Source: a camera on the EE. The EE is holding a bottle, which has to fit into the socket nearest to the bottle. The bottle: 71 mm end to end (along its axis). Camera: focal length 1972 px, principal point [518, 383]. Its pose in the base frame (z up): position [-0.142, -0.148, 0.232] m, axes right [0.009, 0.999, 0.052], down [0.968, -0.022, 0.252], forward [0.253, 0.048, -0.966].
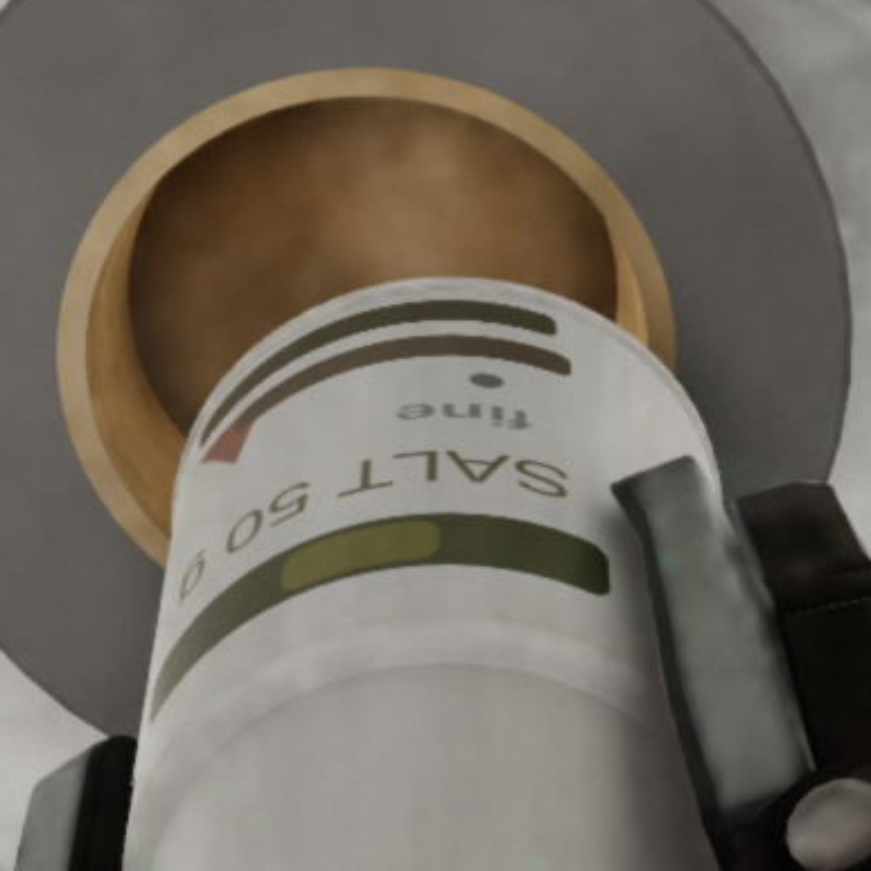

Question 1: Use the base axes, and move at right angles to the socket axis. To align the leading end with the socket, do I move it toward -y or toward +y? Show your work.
Move to the right ≈ -7.1 mm, along [0.03, 1.00, 0.00]
Move further from the camera ≈ -9.4 mm, along [1.00, -0.03, 0.00]
y: -7.1 × 1.0 + -9.4 × -0.03 = -6.8 mm
=> -y
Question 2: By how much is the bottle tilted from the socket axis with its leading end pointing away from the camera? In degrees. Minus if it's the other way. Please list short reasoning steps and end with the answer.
Leading end at [448, 515]
30 mm back along its center line: [452, 710]
If it were straight, that would be at [456, 651]
The difference has a component of 61.4 px further from the camera
At about 13.21 px/mm, that's 61.4 / 13.21 = 4.6 mm
Its rear end leans asin(4.6 / 30) = 9° that way, so its leading end points nearer to the camera
=> -9
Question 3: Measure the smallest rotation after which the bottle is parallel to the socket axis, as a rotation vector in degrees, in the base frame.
[-1, -9, 0]
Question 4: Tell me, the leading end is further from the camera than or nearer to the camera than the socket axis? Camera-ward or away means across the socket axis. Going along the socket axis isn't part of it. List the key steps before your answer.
Leading end at [448, 515], socket at [368, 363]
Gap along the axis ≈ 15.2 mm
Pushed straight in, it lands at [445, 463]
Its miss has a component of 99.4 px further from the camera
Scale that way ≈ 10.54 px/mm
Offset = 99.4 / 10.54 = 9.4 mm
=> Further
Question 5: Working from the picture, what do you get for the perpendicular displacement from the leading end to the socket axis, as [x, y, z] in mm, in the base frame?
[-9.6, -6.8, 0.0]
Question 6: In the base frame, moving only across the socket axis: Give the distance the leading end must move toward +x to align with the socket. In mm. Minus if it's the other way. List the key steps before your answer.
Move to the right ≈ -7.1 mm, along [0.03, 1.00, 0.00]
Move further from the camera ≈ -9.4 mm, along [1.00, -0.03, 0.00]
x: -7.1 × 0.03 + -9.4 × 1.0 = -9.6 mm
=> -9.6
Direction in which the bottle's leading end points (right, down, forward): [-0.04, -0.40, 0.92]
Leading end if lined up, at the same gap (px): [365, 407]
